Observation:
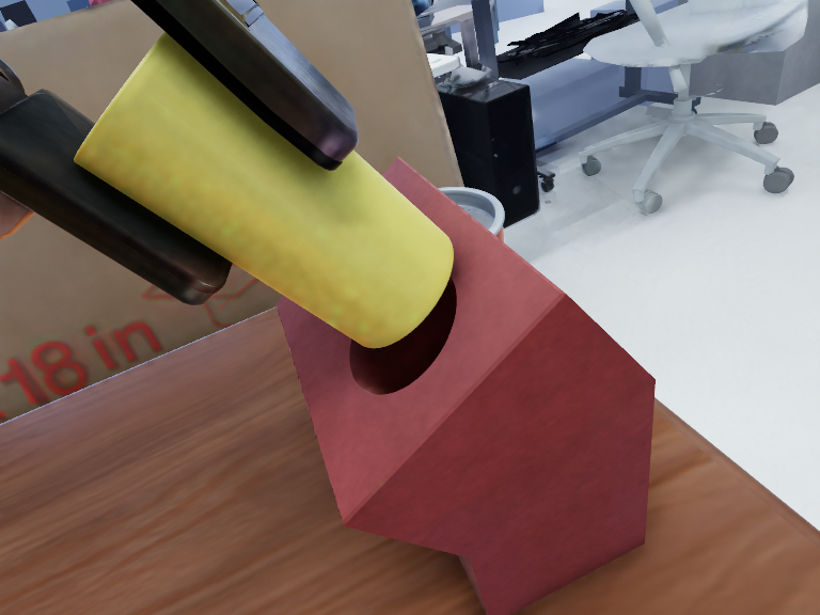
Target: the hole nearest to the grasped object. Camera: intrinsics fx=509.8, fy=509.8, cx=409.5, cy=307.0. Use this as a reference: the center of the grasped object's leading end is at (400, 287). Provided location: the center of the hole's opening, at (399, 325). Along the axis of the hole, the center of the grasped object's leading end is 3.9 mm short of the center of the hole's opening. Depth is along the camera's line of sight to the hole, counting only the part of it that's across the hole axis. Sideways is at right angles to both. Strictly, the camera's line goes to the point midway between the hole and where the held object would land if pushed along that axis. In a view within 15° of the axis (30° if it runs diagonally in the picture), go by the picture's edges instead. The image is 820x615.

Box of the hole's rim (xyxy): [349, 262, 456, 394]
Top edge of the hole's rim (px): (438, 265)
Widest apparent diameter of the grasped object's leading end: 138 px
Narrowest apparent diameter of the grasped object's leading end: 71 px
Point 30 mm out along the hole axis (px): (286, 255)
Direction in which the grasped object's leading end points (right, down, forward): [0.67, 0.50, 0.54]
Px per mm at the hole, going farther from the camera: 2.8
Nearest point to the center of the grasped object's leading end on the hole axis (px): (386, 317)
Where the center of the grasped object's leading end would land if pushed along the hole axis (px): (412, 295)
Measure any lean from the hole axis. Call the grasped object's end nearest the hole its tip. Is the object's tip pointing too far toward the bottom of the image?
Yes
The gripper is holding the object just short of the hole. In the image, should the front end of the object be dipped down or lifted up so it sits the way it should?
up
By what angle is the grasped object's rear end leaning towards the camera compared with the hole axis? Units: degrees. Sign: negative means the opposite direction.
-4
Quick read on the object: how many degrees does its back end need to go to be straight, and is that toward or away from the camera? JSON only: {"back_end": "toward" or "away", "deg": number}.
{"back_end": "toward", "deg": 4}
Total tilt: 5°
